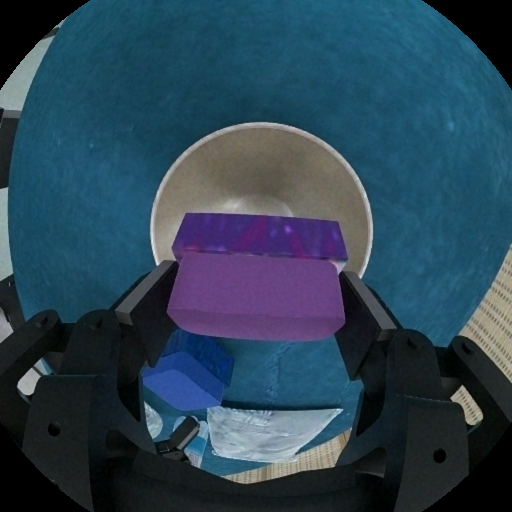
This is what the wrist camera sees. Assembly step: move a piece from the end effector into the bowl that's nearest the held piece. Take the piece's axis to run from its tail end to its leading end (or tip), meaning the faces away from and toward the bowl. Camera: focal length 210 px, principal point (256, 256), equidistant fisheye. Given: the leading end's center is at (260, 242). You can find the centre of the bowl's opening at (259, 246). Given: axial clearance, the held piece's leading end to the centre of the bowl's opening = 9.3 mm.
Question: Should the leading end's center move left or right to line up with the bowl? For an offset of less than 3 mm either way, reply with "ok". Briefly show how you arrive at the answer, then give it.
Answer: Leading end at (260, 242), bowl at (259, 246)
Gap along the axis ≈ 9.3 mm
Pushed straight in, it lands at (261, 236)
Its miss has a component of 0.3 px right
Scale that way ≈ 2.07 px/mm
Offset = 0.3 / 2.07 = 0.1 mm
Answer: ok
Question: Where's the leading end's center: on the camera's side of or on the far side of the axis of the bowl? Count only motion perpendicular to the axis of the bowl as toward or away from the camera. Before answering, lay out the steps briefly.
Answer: Leading end at (260, 242), bowl at (259, 246)
Gap along the axis ≈ 9.3 mm
Pushed straight in, it lands at (261, 236)
Its miss has a component of 10.1 px towards the camera
Scale that way ≈ 1.98 px/mm
Offset = 10.1 / 1.98 = 5.1 mm
Answer: camera's side
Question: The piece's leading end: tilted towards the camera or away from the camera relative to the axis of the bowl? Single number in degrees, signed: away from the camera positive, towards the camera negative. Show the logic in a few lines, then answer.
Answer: Leading end at (260, 242)
30 mm back along its center line: (256, 305)
If it were straight, that would be at (257, 271)
The difference has a component of 41.0 px away from the camera
At about 2.62 px/mm, that's 41.0 / 2.62 = 15.6 mm
Its tail end leans asin(15.6 / 30) = 31° that way, so its leading end points towards the camera
Answer: -31
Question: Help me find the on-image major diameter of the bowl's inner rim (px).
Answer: 216 px
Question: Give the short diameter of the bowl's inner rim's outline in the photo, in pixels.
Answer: 207 px
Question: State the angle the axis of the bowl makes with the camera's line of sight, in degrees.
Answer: 18°
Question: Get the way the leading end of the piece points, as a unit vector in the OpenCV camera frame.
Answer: [0.06, -0.79, 0.61]
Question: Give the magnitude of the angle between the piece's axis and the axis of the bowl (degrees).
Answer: 32°
